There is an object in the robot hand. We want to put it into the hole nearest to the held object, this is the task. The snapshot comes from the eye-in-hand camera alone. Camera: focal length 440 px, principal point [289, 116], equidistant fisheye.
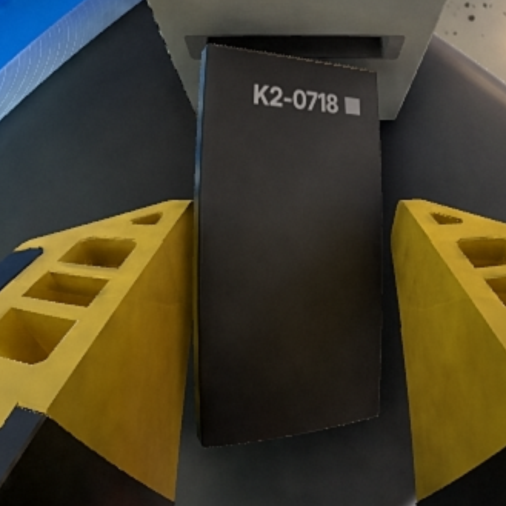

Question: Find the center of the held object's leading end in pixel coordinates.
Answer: [294, 60]

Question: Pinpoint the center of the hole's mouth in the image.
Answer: [294, 46]

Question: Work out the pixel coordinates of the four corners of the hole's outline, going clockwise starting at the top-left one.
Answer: [199, 36], [390, 36], [383, 57], [205, 57]

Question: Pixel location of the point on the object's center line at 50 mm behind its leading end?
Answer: [293, 274]

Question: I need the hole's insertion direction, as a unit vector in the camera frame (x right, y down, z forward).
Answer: [0.01, -0.90, 0.44]

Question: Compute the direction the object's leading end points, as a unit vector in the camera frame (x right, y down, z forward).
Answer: [0.00, -0.97, 0.24]

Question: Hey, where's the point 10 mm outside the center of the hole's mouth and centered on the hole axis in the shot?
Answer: [294, 80]

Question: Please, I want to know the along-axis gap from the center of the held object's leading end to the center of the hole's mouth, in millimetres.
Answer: 6.1 mm

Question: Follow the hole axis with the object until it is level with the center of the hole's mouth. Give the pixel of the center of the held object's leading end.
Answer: [294, 40]

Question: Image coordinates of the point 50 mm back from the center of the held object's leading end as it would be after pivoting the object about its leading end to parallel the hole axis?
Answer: [294, 274]

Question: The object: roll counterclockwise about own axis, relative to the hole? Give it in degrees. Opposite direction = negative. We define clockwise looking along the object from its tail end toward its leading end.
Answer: -24.1

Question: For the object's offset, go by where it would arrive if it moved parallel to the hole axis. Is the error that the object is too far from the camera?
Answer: No

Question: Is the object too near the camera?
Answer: Yes

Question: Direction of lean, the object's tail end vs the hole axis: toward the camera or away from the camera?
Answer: away

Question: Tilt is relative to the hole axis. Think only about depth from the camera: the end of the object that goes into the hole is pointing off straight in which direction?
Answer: Toward the camera

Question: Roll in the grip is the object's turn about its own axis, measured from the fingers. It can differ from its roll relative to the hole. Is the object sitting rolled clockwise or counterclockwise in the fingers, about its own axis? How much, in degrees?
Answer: clockwise, 24.4°

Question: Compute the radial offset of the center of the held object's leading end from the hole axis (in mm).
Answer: 2.6 mm
